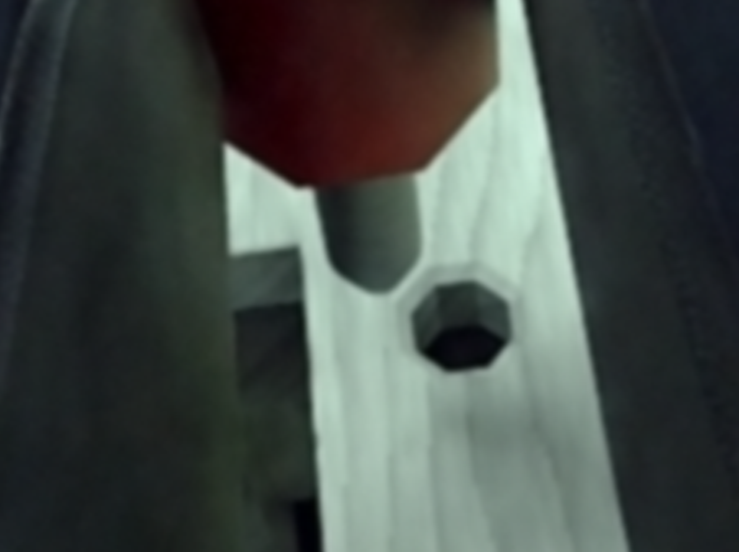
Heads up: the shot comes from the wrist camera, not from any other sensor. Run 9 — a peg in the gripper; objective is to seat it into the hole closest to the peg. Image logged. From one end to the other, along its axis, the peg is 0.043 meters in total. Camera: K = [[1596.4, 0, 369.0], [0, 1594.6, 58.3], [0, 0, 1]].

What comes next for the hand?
Shift the peg 4.9 mm right and 4.0 mm to the far side. Then guide it straight in.

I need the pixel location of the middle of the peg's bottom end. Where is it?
(379, 274)

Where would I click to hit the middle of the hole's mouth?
(460, 318)

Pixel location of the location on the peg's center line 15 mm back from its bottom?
(358, 144)

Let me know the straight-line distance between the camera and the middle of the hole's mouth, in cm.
11.6 cm

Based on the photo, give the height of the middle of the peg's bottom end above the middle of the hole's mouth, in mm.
14.9 mm

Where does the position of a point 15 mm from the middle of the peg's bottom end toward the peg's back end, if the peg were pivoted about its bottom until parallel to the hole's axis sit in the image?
(352, 140)

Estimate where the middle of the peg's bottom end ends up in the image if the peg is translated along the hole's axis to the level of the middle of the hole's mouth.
(399, 379)

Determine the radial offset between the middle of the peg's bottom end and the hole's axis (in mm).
6.3 mm
